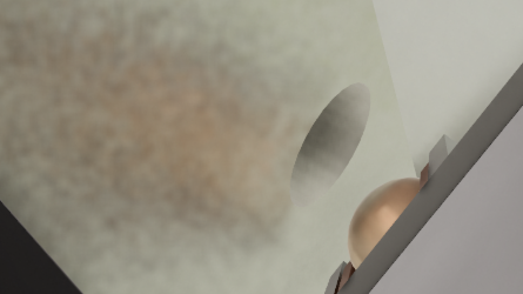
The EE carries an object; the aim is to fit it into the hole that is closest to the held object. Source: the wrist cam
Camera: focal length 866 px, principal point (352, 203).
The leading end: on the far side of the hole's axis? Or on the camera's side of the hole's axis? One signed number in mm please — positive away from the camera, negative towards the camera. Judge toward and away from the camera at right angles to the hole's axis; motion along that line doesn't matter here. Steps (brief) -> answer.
Leading end at (367, 199), hole at (331, 146)
Gap along the axis ≈ 7.1 mm
Pushed straight in, it lands at (329, 177)
Its miss has a component of 14.0 px away from the camera
Scale that way ≈ 2.26 px/mm
Offset = 14.0 / 2.26 = 6.2 mm
Answer: 6.2
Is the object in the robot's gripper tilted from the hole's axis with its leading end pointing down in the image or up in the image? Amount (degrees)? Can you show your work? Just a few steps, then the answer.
Leading end at (367, 199)
10 mm back along its center line: (412, 242)
If it were straight, that would be at (422, 230)
The difference has a component of 15.0 px down in the image
At about 6.6 px/mm, that's 15.0 / 6.6 = 2.3 mm
Its rear end leans asin(2.3 / 10) = 13° that way, so its leading end points up in the image
Answer: Up, 13°
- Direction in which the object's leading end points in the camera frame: [-0.68, -0.66, 0.31]
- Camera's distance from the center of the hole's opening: 13.1 cm
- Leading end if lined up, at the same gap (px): (370, 168)
